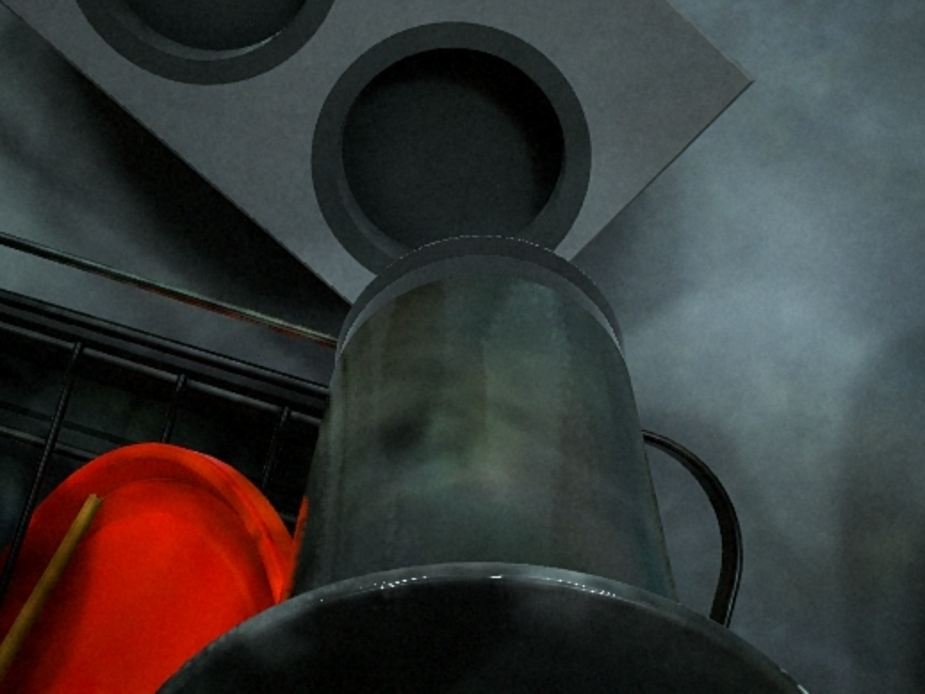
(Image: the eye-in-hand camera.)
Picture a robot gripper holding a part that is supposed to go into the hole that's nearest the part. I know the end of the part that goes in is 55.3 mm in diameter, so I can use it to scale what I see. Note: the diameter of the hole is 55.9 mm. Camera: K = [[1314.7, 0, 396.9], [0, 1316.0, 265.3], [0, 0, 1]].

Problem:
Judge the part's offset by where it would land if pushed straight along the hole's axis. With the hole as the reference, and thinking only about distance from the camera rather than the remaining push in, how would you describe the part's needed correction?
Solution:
Closer to the camera

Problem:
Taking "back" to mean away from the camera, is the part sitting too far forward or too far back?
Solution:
too far back

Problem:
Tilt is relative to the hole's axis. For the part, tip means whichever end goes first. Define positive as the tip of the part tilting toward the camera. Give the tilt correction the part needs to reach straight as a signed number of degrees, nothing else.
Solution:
-4

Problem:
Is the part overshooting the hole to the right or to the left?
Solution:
right

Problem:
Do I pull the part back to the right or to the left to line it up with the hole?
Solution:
left

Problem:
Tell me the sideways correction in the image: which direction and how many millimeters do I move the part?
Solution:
Left, 9.7 mm
